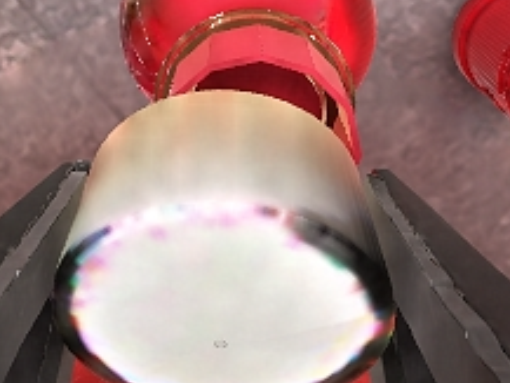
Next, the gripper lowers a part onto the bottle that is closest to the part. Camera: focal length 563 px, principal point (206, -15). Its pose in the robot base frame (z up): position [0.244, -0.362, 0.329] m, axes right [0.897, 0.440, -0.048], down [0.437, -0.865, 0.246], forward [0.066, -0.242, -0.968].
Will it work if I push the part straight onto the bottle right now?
Not yet. Swing the part's back end 13° closer to the camera, pivoting on its leading end. Shift the part 6.3 mm right. Then slide it straight on.
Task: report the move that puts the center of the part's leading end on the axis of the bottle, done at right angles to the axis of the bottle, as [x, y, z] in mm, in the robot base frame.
[5.8, 2.5, 0.0]
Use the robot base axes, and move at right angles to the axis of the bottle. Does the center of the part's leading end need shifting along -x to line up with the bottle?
no
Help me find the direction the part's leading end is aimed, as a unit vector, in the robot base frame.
[-0.10, 0.20, -0.97]
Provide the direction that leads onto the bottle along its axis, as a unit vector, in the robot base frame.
[0.00, 0.00, -1.00]
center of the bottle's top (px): (257, 151)
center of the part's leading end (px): (223, 195)
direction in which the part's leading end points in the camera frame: [0.05, -0.46, 0.89]
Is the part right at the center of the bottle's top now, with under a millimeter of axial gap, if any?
no
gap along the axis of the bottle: 14.9 mm
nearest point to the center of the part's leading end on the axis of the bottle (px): (261, 198)
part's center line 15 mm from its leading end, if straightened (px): (221, 258)
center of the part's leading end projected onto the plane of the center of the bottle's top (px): (225, 149)
